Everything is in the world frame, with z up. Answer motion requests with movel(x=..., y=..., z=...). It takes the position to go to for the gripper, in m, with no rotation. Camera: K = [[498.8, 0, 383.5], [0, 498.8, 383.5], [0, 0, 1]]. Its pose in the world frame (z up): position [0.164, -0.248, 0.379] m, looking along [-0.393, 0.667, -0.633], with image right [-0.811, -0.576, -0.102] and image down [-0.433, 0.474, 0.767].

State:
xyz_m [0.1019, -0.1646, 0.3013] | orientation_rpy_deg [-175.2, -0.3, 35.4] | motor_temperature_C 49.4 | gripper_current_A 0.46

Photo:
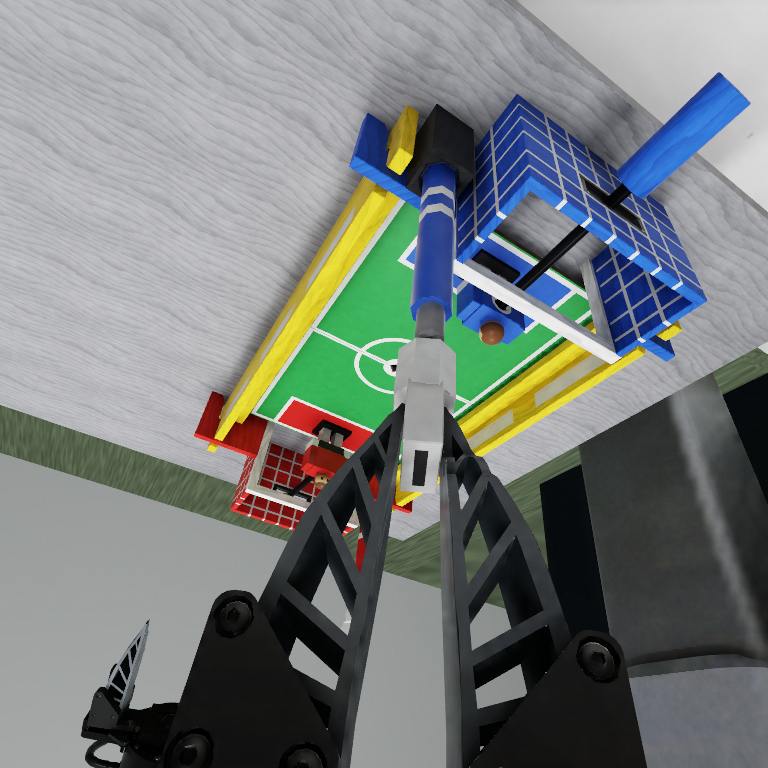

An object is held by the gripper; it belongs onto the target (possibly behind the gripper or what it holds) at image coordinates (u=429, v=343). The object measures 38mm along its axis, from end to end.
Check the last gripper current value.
0.46 A
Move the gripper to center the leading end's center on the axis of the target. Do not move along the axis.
movel(x=0.1039, y=-0.1681, z=0.3013)
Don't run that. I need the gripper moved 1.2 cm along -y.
movel(x=0.1019, y=-0.1766, z=0.3013)
